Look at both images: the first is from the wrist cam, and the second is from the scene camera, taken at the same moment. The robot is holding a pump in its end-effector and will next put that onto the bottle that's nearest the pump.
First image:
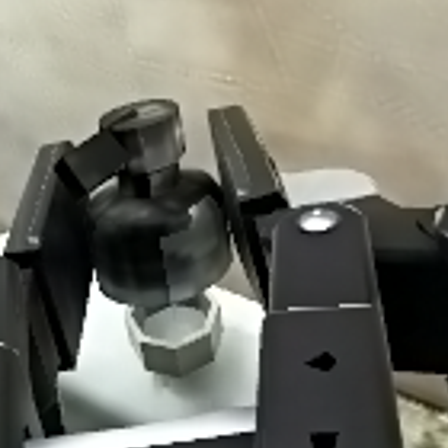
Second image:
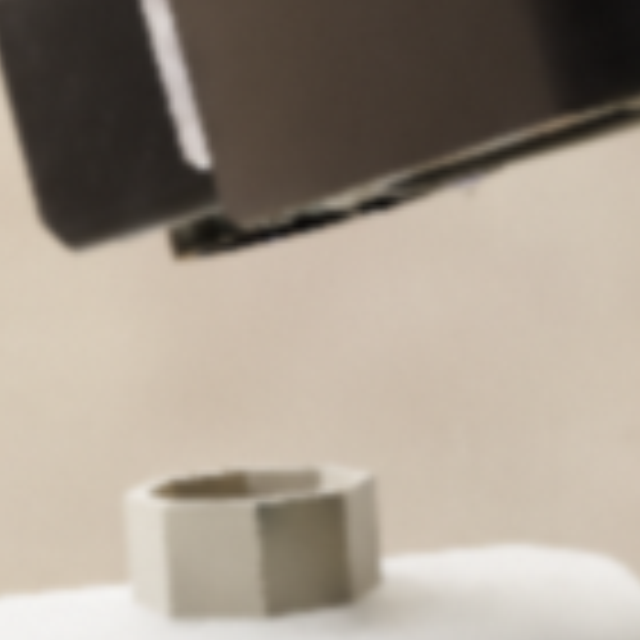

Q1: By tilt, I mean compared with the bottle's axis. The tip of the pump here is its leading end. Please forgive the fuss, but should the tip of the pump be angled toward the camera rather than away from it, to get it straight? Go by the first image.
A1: No

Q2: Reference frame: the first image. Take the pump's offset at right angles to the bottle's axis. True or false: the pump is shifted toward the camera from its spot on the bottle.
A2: True

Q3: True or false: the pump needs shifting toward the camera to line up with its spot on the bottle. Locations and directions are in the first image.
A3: False

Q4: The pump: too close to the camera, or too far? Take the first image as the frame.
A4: Too close
